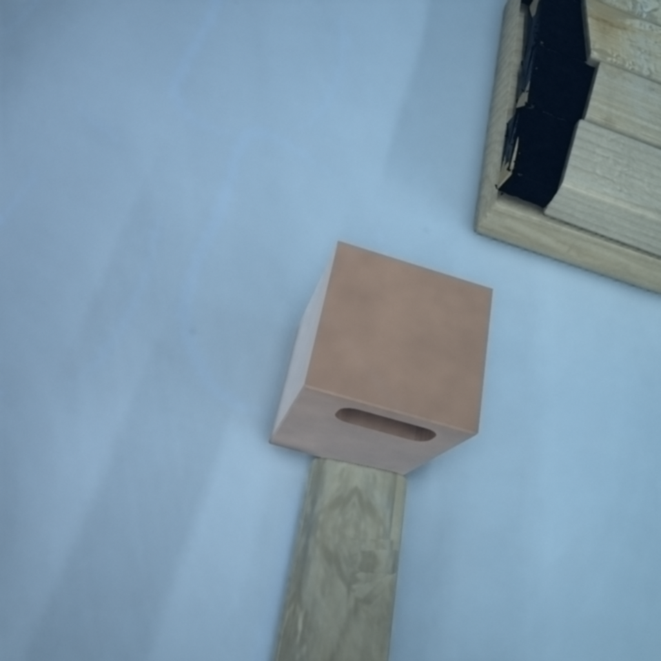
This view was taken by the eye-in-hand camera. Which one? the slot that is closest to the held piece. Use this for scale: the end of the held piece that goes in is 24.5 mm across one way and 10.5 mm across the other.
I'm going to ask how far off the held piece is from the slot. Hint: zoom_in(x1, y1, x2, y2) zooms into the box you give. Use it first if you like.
zoom_in(180, 300, 510, 630)
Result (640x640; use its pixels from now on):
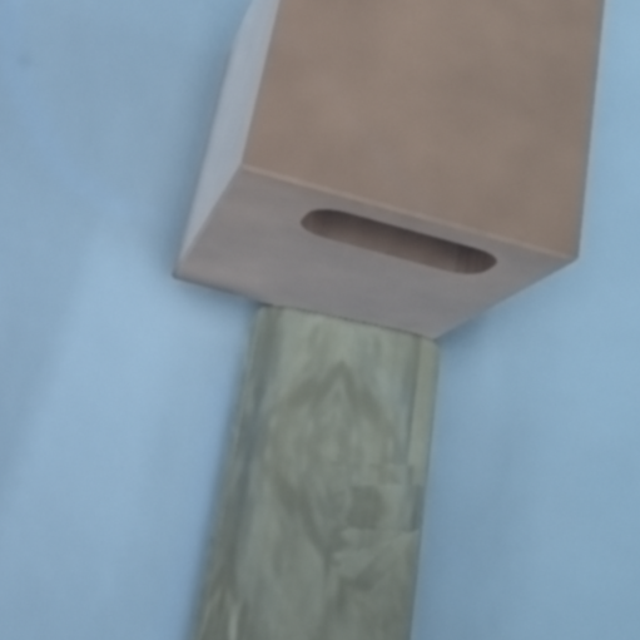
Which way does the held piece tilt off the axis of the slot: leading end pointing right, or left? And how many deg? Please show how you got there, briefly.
Leading end at [346, 329]
30 mm back along its center line: [310, 574]
If it were straight, that would be at [301, 575]
The difference has a component of 8.6 px right
At about 8.52 px/mm, that's 8.6 / 8.52 = 1.0 mm
Its rear end leans asin(1.0 / 30) = 2° that way, so its leading end points left
Answer: Left, 2°
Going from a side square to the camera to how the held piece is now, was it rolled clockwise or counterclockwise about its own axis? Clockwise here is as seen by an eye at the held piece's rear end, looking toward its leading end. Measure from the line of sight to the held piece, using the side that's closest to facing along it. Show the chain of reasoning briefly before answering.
Across its leading end, its midline runs from [254, 309] to [438, 348]
Square to the camera, that would run from [253, 313] to [441, 344]
So it's rolled about 8° clockwise
Answer: Clockwise
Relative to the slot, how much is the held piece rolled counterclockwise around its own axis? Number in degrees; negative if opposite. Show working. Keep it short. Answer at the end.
Across its leading end, its midline runs from [254, 309] to [438, 348]
Matched to the slot, that would run from [256, 306] to [435, 351]
So it's rolled about 6° counterclockwise
Answer: +6
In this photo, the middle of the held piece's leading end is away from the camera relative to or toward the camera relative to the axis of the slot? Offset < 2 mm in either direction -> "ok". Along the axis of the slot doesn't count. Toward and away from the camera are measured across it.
Away
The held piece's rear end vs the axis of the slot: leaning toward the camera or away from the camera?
Toward
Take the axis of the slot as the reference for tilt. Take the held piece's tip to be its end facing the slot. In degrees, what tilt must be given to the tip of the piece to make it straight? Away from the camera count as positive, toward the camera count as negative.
-4°
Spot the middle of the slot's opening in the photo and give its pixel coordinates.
[398, 242]
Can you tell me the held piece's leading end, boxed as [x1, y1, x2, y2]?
[253, 301, 441, 354]
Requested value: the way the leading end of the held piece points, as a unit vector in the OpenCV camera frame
[0.17, -0.85, 0.50]
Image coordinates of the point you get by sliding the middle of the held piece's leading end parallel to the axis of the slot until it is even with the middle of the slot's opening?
[362, 244]
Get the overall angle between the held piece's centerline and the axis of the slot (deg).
5°
